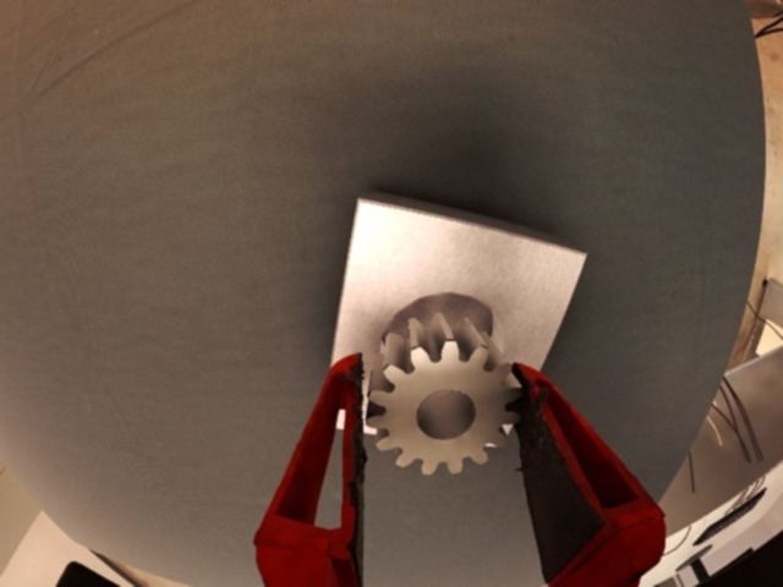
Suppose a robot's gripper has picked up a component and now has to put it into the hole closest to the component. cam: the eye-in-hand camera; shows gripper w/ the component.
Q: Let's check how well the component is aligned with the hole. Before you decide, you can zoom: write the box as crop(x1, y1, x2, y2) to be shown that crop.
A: crop(310, 260, 600, 550)
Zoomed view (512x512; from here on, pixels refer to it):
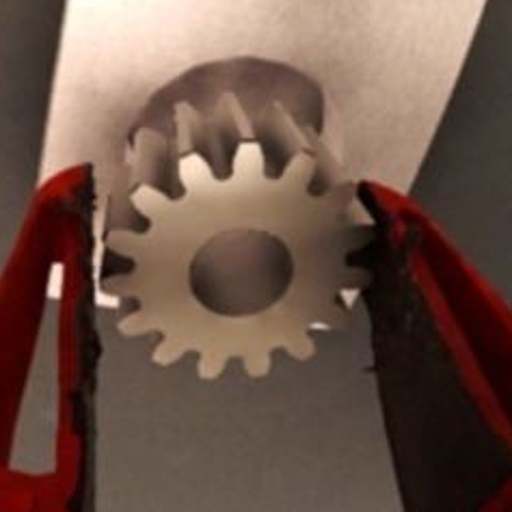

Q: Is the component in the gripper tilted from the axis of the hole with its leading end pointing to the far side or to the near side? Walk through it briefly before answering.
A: Leading end at (224, 202)
20 mm back along its center line: (237, 255)
If it were straight, that would be at (238, 275)
The difference has a component of 17.4 px to the near side
At about 4.59 px/mm, that's 17.4 / 4.59 = 3.8 mm
Its tail end leans asin(3.8 / 20) = 11° that way, so its leading end points to the far side
Answer: far side
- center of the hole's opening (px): (236, 159)
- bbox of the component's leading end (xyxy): [109, 92, 333, 296]
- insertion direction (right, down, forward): [-0.01, -0.38, 0.92]
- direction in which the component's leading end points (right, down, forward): [0.02, -0.20, 0.98]
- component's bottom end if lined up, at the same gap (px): (246, 196)
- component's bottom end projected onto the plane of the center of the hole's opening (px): (216, 165)
